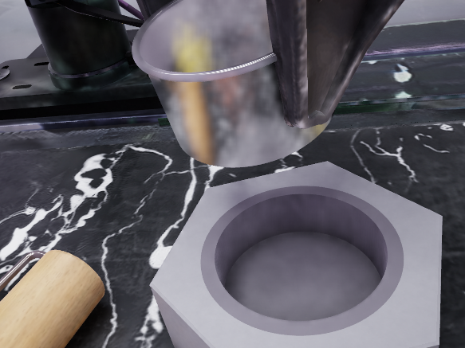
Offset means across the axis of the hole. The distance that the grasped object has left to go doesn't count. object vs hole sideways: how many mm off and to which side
10.4 mm, left
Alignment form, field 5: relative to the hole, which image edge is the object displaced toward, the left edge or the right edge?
Left edge
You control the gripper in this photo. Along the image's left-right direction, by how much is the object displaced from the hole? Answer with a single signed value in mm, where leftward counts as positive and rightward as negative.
+10.4 mm
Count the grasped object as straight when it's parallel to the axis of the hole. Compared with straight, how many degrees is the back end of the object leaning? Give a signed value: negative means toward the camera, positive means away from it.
-6.4°
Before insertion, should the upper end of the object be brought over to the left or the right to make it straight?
right
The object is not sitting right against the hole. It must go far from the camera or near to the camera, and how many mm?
Near to the camera, by 30.4 mm.
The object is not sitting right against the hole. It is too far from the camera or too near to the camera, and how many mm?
Too far from the camera, by 30.4 mm.
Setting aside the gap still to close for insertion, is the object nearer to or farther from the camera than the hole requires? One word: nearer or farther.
farther
